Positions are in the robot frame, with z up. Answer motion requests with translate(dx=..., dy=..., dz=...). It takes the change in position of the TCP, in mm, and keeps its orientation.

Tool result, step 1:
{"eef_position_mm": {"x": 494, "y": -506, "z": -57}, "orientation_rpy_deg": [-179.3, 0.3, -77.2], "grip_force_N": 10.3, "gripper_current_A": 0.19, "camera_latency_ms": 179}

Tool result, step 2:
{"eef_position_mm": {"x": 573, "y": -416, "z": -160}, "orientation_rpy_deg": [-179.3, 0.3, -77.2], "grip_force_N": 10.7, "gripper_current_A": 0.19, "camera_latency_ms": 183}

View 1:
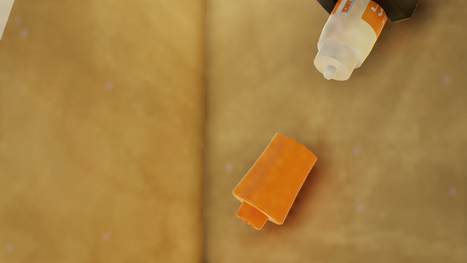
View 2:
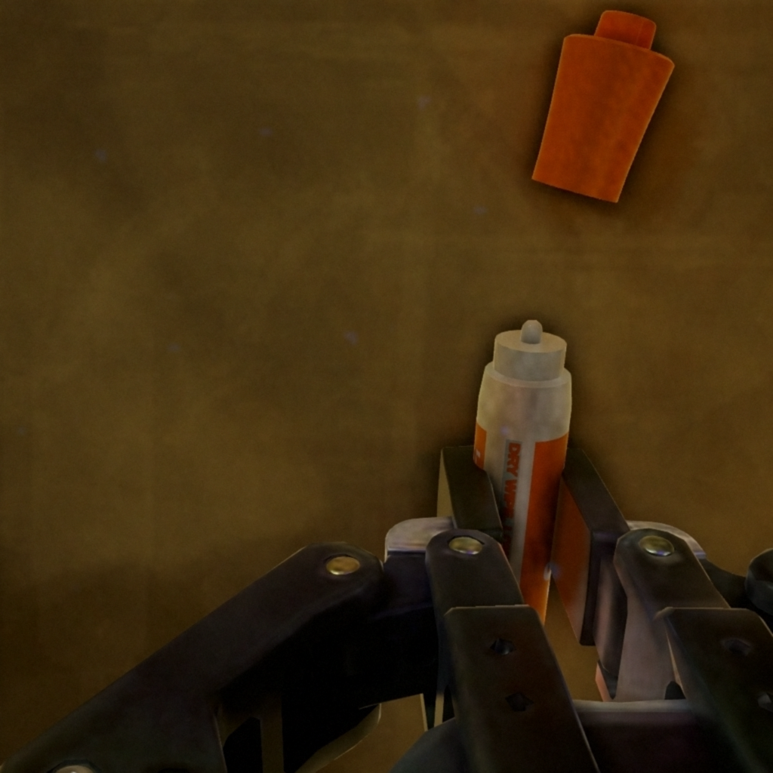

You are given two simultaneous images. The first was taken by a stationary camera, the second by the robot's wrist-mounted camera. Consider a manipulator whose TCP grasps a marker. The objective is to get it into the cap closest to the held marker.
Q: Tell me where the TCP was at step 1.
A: {"x": 494, "y": -506, "z": -57}
